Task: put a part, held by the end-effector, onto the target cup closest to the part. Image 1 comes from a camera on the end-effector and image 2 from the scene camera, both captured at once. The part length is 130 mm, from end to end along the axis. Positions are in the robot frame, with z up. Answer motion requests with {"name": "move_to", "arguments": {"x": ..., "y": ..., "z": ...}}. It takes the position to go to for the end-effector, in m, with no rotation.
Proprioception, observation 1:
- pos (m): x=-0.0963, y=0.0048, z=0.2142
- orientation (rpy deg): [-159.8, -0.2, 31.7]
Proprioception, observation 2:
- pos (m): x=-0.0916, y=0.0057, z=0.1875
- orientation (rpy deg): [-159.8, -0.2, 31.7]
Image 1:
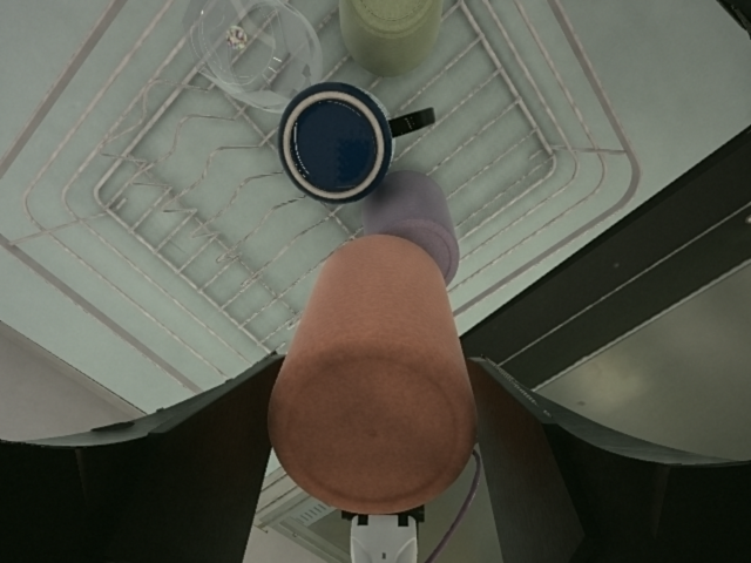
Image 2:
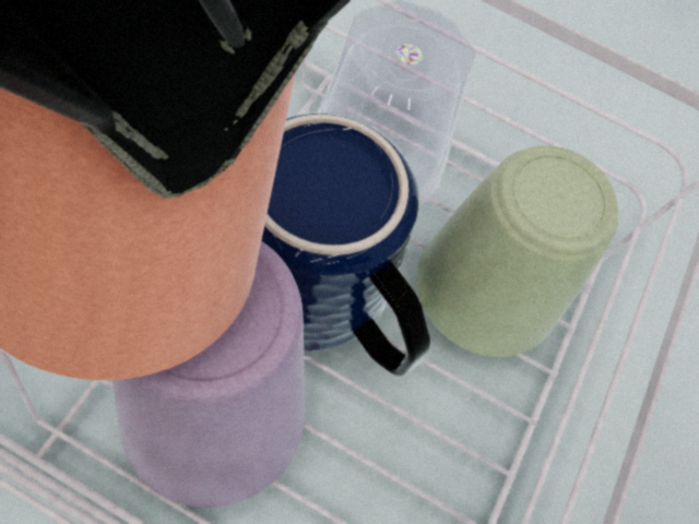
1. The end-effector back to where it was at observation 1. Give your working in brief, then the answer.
Now at x=-0.0916, y=0.0057, z=0.1875
Move by x=-0.0047, y=-0.0009, z=0.0267
x: -0.0916 - 0.0047 = -0.0963
y: 0.0057 - 0.0009 = 0.0048
z: 0.1875 + 0.0267 = 0.2142
=> {"name": "move_to", "arguments": {"x": -0.0963, "y": 0.0048, "z": 0.2142}}
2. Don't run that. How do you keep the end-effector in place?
{"name": "move_to", "arguments": {"x": -0.0916, "y": 0.0057, "z": 0.1875}}
